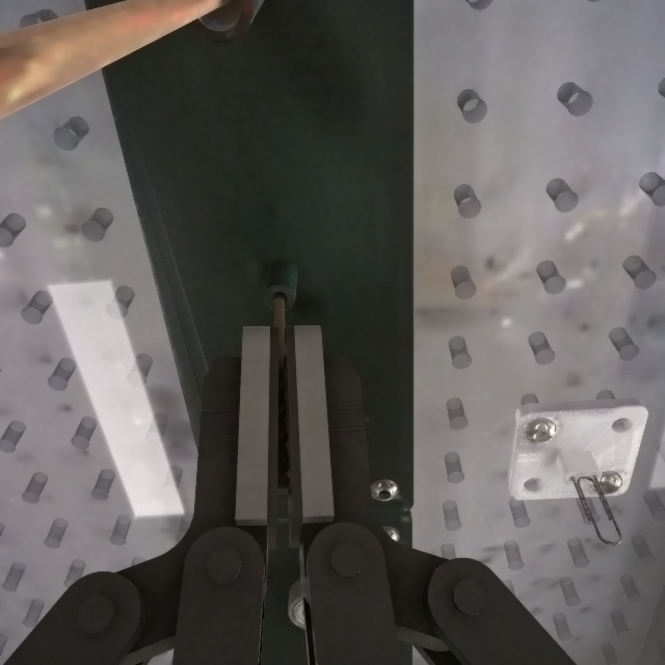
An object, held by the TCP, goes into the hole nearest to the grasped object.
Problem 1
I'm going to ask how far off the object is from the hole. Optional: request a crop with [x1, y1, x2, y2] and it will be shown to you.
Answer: [240, 250, 350, 360]
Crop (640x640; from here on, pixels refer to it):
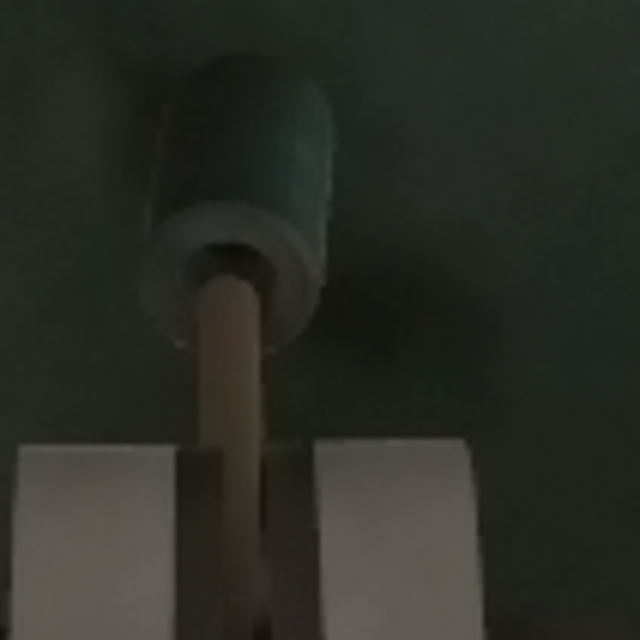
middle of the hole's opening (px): (227, 286)
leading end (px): (227, 298)
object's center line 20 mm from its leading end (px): (235, 577)
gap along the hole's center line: 3.5 mm
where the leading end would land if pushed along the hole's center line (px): (233, 255)
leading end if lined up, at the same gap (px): (222, 329)

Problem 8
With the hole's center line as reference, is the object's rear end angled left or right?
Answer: right

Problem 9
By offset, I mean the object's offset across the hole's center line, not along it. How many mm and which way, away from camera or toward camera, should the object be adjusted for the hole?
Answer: 1.6 mm away from the camera.

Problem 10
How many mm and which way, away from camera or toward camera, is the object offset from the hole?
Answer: 1.6 mm toward the camera.
